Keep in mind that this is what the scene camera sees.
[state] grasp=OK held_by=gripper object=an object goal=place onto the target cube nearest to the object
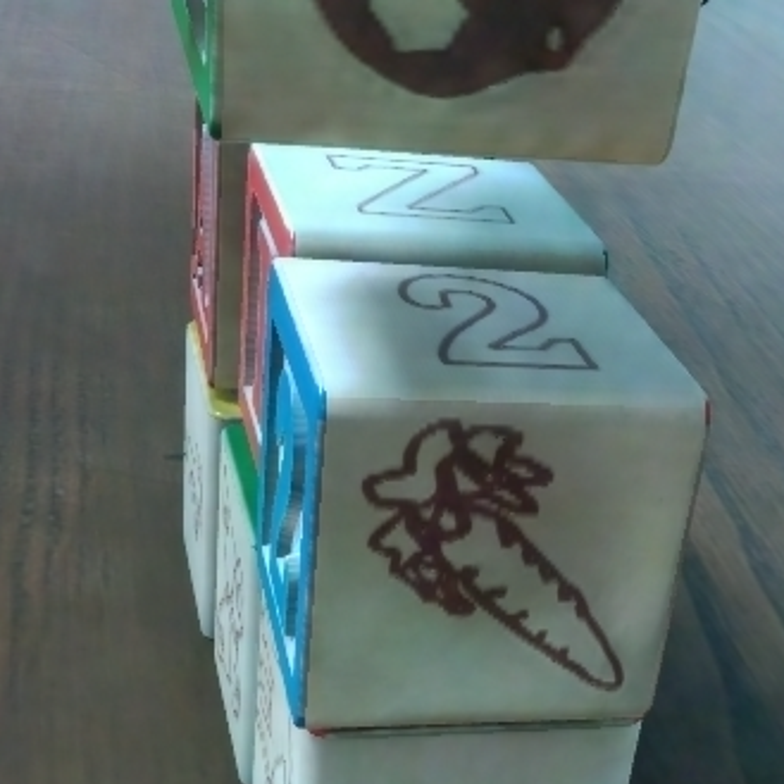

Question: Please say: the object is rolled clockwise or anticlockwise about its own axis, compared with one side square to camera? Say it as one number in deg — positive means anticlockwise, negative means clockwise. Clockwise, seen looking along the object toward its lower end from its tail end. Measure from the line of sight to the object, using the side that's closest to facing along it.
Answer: 13
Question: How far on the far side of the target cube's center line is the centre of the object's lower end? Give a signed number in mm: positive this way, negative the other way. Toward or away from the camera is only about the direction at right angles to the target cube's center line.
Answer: -1.8
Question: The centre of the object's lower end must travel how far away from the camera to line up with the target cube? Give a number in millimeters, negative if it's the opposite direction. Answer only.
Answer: 1.8
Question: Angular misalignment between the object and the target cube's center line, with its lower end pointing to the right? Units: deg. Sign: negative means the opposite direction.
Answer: 0
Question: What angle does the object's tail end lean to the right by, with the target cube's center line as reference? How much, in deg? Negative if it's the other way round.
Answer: 0
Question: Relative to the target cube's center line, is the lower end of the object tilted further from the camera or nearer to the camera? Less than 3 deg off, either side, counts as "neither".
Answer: Further
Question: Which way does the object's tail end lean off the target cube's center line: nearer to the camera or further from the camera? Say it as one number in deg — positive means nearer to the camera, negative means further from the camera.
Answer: 5
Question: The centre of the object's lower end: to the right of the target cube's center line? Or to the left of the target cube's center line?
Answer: Left
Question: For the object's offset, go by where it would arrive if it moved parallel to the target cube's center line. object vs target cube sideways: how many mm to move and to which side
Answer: 7.6 mm, right
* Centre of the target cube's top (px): (480, 320)
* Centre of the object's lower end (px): (404, 87)
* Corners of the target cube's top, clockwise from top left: (267, 248), (607, 269), (719, 401), (315, 387)
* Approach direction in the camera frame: [-0.15, 0.83, 0.54]
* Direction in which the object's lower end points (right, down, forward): [-0.16, 0.78, 0.61]
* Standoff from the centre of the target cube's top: 17.1 mm
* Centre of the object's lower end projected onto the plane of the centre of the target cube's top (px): (384, 316)
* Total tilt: 5 deg
